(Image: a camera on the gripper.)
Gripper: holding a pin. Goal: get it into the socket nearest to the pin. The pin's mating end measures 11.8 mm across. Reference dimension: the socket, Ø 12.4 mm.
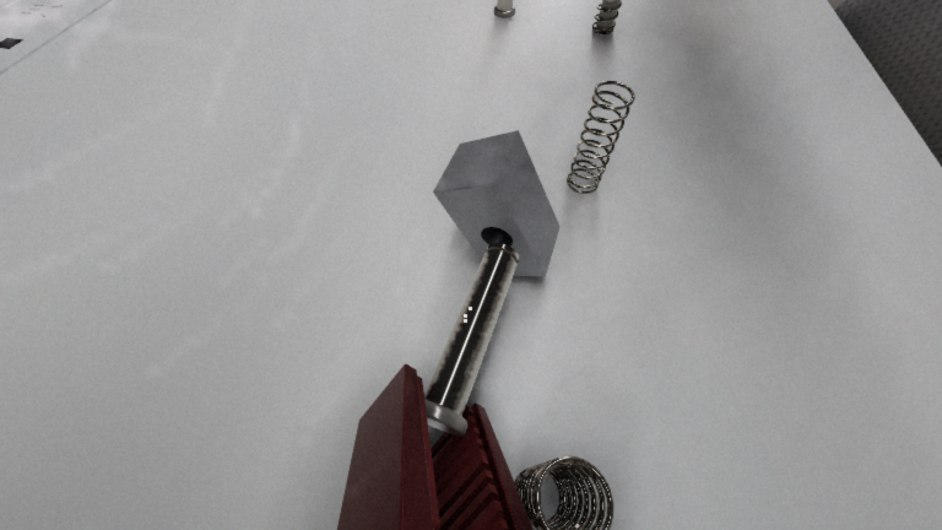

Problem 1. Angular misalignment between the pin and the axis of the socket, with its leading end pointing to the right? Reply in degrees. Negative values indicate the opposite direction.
0.7
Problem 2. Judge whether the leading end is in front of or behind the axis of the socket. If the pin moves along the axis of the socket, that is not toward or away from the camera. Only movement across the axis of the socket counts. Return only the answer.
in front
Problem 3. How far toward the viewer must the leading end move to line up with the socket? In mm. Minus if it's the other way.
-3.6
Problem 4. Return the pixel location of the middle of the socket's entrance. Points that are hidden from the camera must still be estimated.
(496, 238)
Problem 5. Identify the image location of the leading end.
(503, 253)
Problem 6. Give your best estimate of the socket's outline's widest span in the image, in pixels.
33
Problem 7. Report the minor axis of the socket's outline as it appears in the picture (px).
19
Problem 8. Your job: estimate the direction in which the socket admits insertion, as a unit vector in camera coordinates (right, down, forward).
[0.34, -0.80, 0.49]
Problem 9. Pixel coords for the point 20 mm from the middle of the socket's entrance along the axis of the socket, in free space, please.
(478, 282)
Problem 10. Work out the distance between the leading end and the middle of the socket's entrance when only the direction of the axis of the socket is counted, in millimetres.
7.5
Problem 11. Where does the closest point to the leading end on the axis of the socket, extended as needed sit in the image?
(490, 254)
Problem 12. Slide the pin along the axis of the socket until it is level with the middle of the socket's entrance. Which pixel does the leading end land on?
(509, 236)
